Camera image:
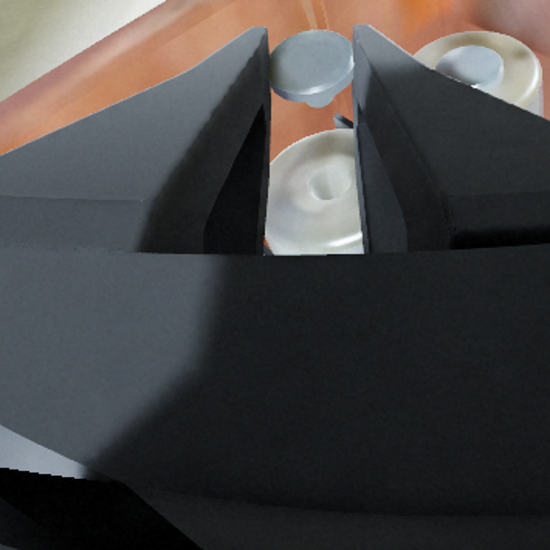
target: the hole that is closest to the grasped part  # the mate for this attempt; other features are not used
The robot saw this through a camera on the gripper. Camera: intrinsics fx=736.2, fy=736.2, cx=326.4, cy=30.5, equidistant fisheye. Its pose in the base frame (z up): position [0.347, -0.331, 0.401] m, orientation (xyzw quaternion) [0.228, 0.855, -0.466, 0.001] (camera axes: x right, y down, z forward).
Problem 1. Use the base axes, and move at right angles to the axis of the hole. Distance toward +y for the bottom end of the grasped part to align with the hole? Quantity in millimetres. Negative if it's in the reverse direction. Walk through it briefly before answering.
Move to the right ≈ -3.1 mm, along [-0.98, 0.20, 0.00]
Move away from the viewer ≈ 3.7 mm, along [-0.20, -0.98, 0.00]
y: -3.1 × 0.2 + 3.7 × -0.98 = -4.2 mm
Answer: -4.2
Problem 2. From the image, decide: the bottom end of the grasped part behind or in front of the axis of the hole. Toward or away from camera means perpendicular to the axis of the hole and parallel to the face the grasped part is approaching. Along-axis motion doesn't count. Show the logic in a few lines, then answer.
Bottom at (319,97), hole at (329,182)
Gap along the axis ≈ 25.6 mm
Pushed straight in, it lands at (347,190)
Its miss has a component of 12.9 px toward the viewer
Scale that way ≈ 3.54 px/mm
Offset = 12.9 / 3.54 = 3.6 mm
Answer: In front
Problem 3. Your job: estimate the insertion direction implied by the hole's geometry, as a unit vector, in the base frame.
[0.00, 0.00, -1.00]
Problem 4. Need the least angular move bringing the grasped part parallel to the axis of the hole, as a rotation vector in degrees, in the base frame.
[6, 0, 0]
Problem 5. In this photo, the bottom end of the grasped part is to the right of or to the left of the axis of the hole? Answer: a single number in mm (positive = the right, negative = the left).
+3.1
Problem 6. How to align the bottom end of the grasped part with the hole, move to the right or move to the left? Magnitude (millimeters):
Left, 3.1 mm
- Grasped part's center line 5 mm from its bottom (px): (314,77)
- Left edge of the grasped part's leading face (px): (305,101)
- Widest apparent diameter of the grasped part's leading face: 30 px
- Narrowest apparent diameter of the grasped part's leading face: 21 px
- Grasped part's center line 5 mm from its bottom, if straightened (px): (313,75)
